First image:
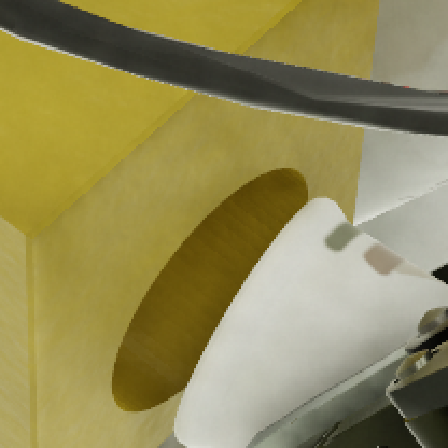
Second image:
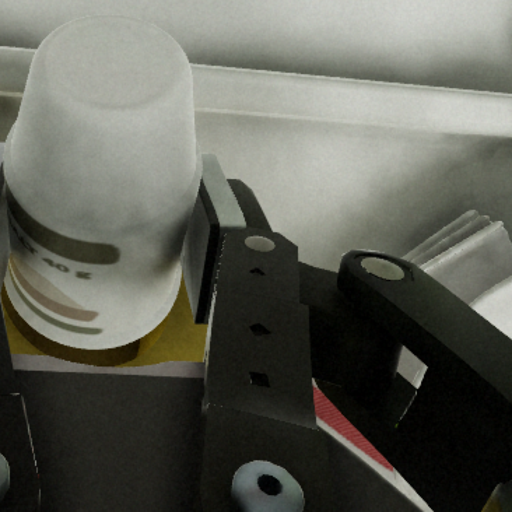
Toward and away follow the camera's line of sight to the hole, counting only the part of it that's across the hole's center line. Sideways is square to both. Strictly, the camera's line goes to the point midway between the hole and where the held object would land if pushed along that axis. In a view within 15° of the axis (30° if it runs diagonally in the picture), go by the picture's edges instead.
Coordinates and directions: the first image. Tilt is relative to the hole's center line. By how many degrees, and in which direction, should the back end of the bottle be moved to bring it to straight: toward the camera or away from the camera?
10°, toward the camera
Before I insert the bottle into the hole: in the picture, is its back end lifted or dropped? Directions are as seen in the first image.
Lifted
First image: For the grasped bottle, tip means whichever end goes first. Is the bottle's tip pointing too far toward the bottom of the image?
Yes
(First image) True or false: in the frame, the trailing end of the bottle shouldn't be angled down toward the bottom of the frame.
False
